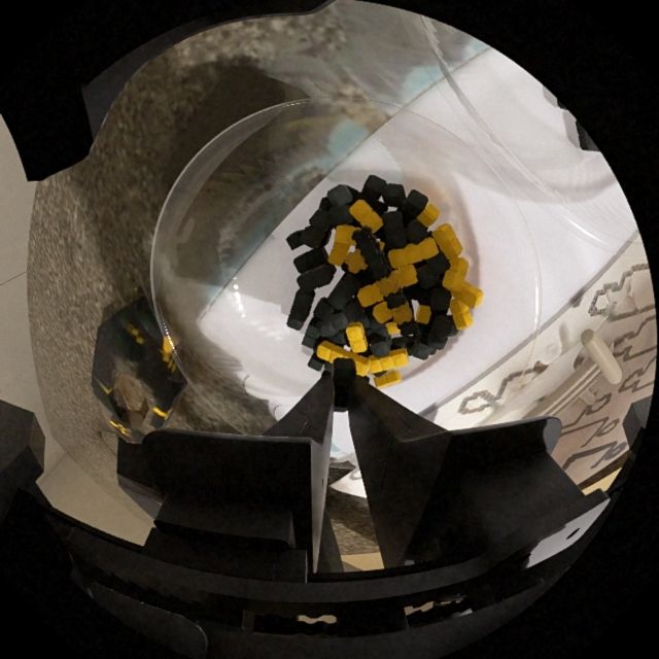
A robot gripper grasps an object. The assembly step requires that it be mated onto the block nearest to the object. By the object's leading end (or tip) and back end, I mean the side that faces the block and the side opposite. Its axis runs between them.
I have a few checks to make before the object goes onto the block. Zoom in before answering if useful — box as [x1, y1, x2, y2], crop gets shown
[290, 330, 400, 440]
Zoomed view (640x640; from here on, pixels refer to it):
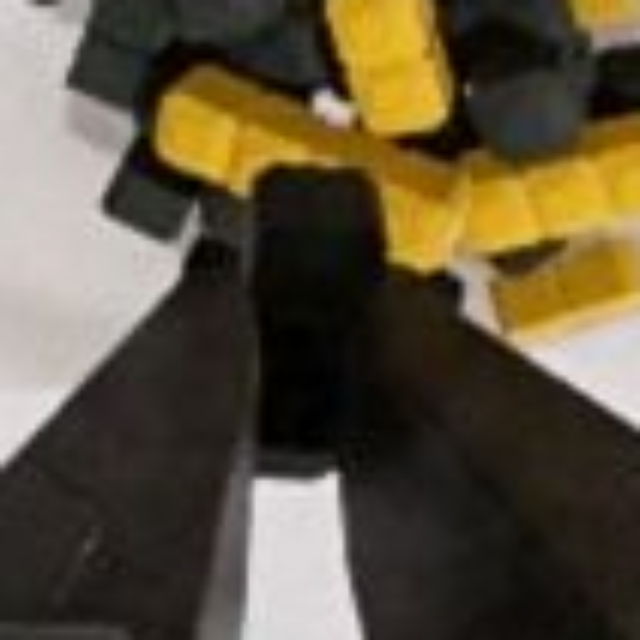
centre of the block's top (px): (384, 66)
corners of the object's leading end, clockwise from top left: (253, 159), (383, 169), (326, 419), (210, 412)
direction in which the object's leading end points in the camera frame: [-0.04, -0.51, 0.86]
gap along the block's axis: 31.2 mm
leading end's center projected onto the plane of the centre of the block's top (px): (362, 70)

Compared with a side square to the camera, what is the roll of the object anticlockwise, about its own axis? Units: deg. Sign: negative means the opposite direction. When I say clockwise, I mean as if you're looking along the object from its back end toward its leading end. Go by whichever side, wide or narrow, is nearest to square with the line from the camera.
-13

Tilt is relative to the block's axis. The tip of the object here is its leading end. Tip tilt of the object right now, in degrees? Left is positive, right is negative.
+15°

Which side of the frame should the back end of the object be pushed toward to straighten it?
Left

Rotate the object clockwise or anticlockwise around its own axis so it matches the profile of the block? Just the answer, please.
anticlockwise

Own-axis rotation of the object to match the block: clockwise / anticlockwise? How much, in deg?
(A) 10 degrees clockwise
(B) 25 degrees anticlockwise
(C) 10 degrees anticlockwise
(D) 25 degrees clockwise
B

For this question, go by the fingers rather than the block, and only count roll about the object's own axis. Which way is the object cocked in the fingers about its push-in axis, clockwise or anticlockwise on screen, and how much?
clockwise, 5°

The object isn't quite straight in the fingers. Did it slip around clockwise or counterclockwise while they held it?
It slipped around clockwise, 5 degrees.

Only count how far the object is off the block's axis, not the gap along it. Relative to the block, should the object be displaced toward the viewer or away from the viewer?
Toward the viewer

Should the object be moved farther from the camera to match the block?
No
